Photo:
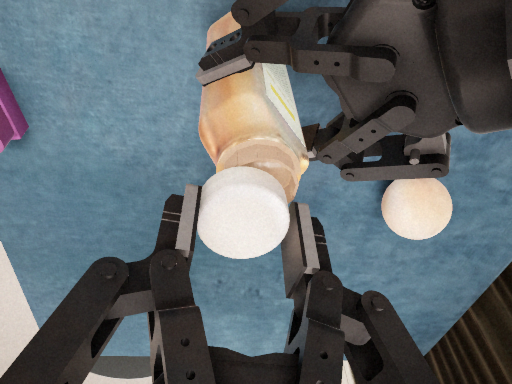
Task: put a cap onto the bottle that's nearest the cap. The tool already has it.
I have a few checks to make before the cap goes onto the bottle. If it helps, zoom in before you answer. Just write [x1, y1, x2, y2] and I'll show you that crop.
[130, 90, 350, 310]
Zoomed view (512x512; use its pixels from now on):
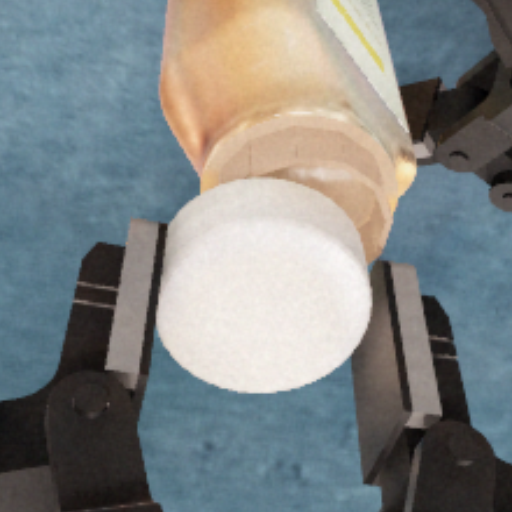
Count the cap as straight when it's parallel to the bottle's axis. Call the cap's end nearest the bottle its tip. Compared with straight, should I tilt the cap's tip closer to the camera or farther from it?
Closer to the camera.
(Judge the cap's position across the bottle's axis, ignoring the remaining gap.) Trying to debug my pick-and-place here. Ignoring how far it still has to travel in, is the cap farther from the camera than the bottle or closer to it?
Farther
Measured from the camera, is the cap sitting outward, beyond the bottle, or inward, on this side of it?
Outward
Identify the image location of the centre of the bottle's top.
[302, 229]
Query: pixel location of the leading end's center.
[261, 265]
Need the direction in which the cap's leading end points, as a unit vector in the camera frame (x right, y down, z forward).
[-0.07, -0.56, 0.82]
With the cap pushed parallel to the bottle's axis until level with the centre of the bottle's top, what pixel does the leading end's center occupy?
[260, 248]
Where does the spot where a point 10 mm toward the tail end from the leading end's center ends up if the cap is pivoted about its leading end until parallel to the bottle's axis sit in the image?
[262, 302]
